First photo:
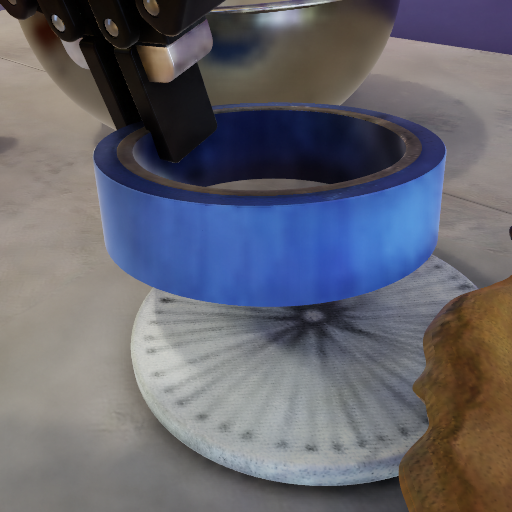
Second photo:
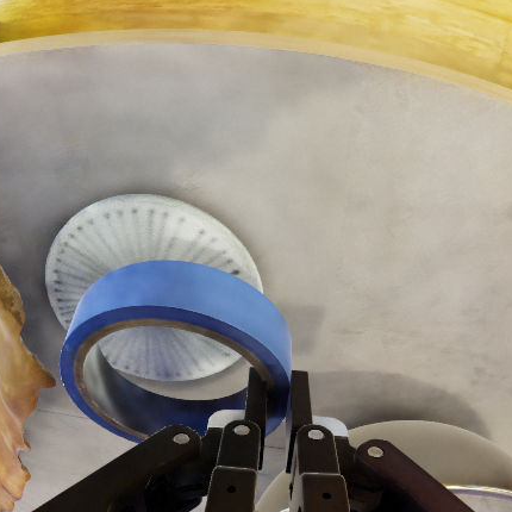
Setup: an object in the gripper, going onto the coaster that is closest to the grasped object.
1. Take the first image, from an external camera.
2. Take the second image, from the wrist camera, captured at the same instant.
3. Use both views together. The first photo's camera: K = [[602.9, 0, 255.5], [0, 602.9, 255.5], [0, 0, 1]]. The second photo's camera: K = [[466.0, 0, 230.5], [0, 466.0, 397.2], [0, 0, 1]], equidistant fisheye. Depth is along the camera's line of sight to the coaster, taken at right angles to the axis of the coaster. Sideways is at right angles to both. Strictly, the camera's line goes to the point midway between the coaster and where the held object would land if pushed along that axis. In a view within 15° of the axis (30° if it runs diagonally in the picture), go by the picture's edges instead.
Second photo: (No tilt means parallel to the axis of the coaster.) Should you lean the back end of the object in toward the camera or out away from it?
toward
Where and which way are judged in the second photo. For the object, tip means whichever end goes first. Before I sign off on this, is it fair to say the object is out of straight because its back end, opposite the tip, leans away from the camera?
Yes
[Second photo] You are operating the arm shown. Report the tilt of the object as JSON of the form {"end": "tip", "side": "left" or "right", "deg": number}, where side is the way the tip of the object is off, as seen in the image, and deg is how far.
{"end": "tip", "side": "left", "deg": 5}
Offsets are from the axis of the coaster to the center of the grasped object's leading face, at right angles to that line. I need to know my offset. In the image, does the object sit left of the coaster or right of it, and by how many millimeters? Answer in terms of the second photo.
Right of it, 20.5 mm
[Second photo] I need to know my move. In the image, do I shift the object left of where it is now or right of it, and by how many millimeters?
Left of it, 20.5 mm
